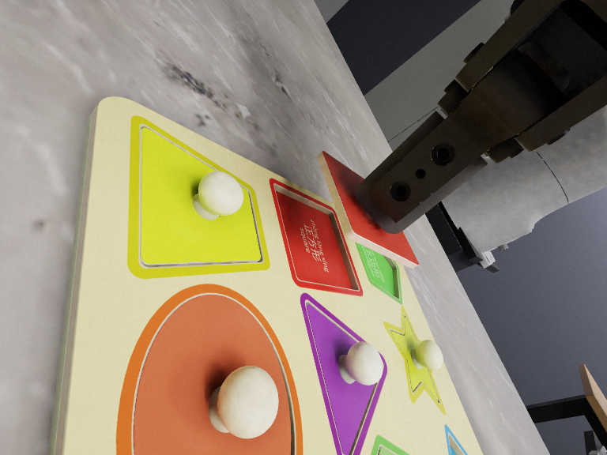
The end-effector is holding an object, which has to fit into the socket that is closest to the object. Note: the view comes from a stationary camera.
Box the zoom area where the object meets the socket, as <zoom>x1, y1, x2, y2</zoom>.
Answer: <zoom>220, 130, 430, 340</zoom>
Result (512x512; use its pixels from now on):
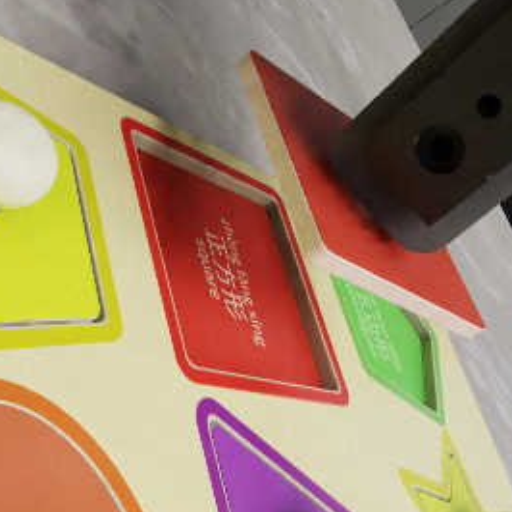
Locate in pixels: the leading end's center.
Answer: (352, 200)
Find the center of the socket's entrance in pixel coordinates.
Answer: (240, 266)
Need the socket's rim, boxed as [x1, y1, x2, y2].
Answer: [131, 129, 341, 392]
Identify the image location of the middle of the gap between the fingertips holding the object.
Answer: (422, 159)
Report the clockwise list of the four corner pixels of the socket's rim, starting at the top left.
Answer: (131, 129), (275, 198), (341, 392), (189, 365)
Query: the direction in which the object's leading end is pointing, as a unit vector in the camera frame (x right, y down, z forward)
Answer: [-0.67, 0.57, 0.48]
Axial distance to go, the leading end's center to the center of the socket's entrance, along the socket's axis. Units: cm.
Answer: 2.41 cm
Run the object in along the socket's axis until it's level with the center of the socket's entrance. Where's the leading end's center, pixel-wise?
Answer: (240, 268)
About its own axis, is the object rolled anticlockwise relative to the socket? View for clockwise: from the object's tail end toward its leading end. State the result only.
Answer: no
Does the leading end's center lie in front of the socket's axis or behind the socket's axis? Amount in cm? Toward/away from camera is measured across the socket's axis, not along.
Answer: in front, 0.06 cm
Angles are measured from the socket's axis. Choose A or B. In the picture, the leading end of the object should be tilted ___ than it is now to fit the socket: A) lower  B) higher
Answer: B
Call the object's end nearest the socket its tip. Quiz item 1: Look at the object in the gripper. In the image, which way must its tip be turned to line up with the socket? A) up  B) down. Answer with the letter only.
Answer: A
